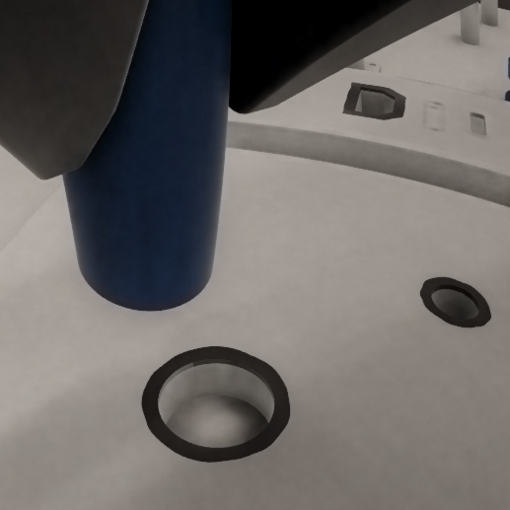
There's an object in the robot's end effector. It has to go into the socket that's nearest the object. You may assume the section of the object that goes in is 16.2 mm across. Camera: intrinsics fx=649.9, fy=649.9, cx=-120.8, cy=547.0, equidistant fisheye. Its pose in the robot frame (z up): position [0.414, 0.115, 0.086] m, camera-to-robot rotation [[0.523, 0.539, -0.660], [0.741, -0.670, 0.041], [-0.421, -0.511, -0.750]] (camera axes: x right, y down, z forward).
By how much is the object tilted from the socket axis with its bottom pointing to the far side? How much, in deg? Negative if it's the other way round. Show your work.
If it were straight, the object would be seen about 56° from end-on
It's seen about 38° from end-on
Its tail end leans 56 - 38 = 18° to the near side, so its bottom points to the far side
Final answer: 18
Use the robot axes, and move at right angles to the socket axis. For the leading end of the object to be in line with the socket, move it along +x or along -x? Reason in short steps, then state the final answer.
Move right ≈ 6.8 mm, along [0.76, 0.65, 0.00]
Move to the far side ≈ -0.4 mm, along [-0.65, 0.76, 0.00]
x: 6.8 × 0.76 + -0.4 × -0.65 = 5.4 mm
Final answer: +x
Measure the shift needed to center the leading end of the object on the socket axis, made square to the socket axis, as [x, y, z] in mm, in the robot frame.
[5.4, 4.1, 0.0]
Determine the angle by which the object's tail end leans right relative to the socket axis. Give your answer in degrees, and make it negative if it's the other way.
7
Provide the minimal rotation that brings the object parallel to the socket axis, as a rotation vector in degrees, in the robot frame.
[-9, -17, 0]
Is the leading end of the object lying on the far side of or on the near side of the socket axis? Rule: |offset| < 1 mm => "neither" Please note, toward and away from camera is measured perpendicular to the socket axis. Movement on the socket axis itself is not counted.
neither
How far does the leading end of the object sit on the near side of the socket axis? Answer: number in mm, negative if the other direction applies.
-0.4
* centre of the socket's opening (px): (216, 400)
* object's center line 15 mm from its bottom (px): (141, 167)
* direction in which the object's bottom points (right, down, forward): [0.35, 0.23, 0.91]
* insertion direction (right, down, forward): [0.42, 0.51, 0.75]
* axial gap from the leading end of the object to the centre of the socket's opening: 25.1 mm
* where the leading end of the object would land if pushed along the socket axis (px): (169, 401)
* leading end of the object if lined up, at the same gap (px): (201, 253)
